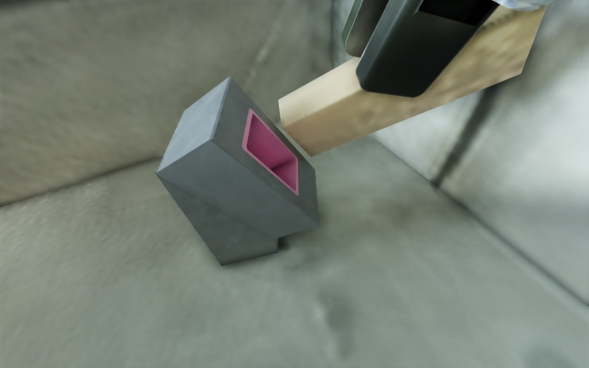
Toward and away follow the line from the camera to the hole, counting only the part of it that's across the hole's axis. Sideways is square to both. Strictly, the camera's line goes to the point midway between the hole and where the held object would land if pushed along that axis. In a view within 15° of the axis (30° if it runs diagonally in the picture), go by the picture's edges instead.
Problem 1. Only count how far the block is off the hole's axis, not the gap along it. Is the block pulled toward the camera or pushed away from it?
pushed
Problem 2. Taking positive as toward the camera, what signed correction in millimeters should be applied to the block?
+21.8 mm
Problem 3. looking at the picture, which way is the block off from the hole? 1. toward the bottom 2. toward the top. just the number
2
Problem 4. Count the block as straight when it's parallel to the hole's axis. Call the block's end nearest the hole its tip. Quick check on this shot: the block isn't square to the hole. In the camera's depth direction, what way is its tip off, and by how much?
Toward the camera, 2.4°
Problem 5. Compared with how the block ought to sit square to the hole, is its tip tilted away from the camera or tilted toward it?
Toward it
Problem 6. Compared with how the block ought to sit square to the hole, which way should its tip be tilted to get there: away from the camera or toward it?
Away from the camera
